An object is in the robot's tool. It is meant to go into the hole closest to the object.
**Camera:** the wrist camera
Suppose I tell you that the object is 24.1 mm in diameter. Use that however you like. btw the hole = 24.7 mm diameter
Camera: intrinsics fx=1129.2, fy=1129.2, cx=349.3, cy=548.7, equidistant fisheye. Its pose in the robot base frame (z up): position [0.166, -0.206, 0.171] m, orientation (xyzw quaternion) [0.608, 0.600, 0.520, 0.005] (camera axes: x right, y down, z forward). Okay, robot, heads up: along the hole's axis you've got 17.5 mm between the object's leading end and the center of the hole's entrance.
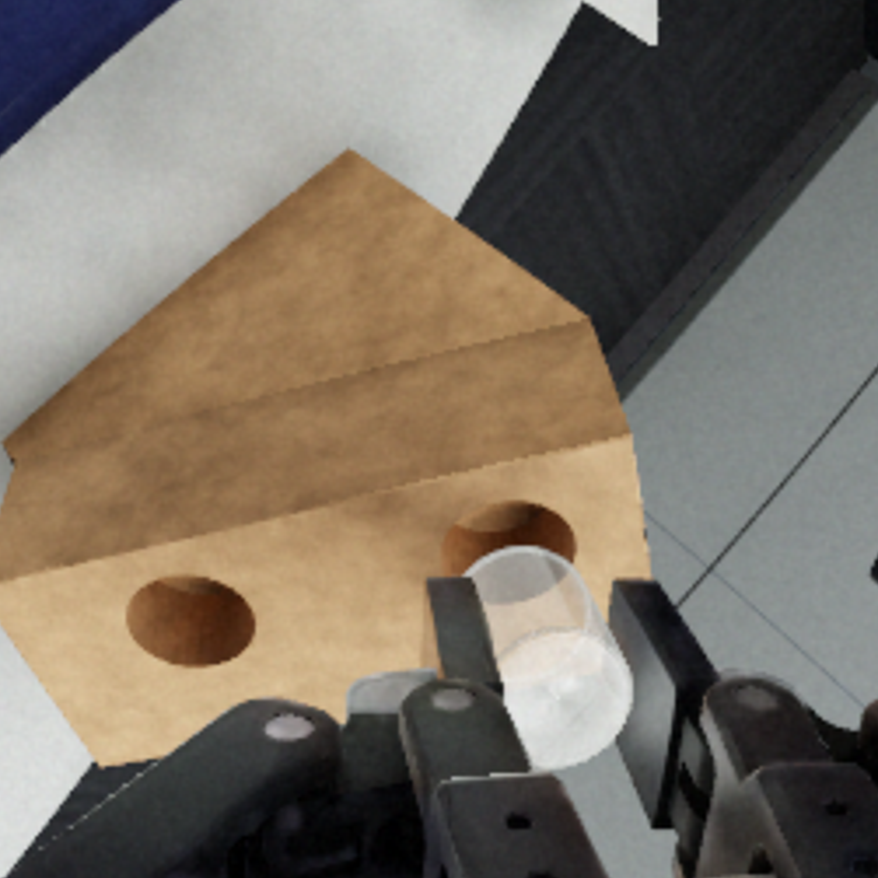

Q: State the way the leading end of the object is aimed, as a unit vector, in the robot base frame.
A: [0.40, 0.66, -0.63]
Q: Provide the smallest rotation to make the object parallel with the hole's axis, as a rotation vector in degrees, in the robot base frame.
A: [-6, 18, 15]
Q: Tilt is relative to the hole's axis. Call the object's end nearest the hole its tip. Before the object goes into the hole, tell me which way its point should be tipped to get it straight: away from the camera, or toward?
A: Toward
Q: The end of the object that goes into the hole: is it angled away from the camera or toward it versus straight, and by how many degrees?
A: Away from the camera, 24°
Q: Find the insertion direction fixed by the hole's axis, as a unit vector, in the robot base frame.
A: [0.00, 0.64, -0.77]
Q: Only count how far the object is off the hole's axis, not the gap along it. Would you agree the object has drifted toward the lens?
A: Yes
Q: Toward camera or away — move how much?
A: 2.2 mm away from the camera.
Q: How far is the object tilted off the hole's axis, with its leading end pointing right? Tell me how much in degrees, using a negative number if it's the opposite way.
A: -5
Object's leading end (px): (520, 615)
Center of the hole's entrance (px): (508, 554)
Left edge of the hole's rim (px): (440, 566)
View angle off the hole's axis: 43°
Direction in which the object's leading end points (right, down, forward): [-0.01, -0.29, 0.96]
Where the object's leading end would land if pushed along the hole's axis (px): (508, 545)
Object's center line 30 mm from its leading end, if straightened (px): (543, 758)
